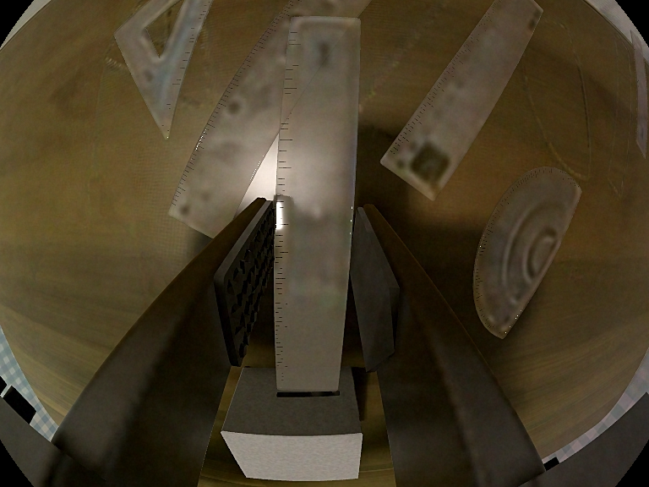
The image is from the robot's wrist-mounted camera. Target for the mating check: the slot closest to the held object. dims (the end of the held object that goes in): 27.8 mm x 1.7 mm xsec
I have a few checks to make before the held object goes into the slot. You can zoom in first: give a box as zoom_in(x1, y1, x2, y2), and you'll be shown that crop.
zoom_in(190, 200, 440, 450)
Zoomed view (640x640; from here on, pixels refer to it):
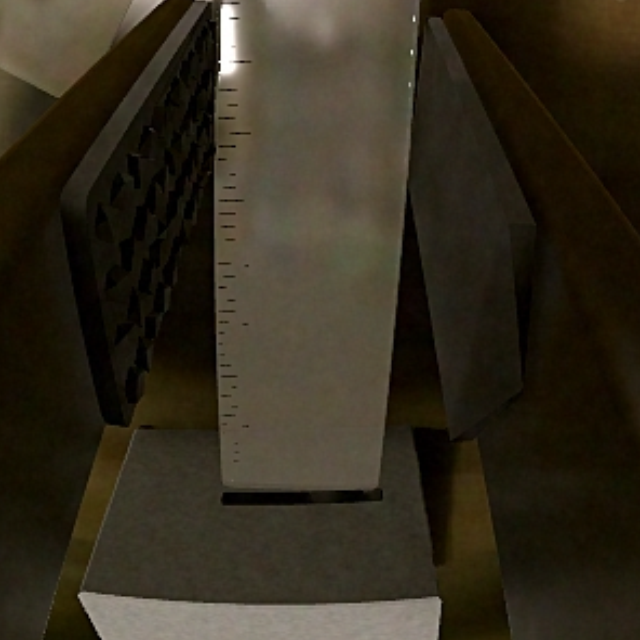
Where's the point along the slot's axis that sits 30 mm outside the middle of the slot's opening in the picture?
(286, 371)
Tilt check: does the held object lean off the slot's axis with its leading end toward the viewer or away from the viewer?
Toward
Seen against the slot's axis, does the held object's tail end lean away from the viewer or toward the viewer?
Away
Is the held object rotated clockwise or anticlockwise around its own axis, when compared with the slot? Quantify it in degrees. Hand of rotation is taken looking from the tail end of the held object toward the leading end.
0 degrees
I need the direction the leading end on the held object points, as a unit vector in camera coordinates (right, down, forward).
[-0.05, 0.98, 0.18]
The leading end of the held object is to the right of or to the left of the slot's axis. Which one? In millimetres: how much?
0.2 mm left
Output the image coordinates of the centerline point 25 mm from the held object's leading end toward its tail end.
(302, 377)
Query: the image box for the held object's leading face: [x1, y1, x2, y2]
[224, 481, 373, 493]
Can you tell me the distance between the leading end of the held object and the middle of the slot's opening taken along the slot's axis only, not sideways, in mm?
2.9
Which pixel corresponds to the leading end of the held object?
(299, 489)
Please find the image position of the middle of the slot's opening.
(301, 498)
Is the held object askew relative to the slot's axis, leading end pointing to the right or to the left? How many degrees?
6 degrees left
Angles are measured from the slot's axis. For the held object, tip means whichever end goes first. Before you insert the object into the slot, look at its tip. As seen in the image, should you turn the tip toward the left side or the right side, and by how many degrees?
The right side, 6 degrees
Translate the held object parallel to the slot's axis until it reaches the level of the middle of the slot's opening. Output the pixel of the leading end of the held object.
(300, 499)
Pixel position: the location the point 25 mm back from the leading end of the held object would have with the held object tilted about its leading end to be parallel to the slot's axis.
(286, 382)
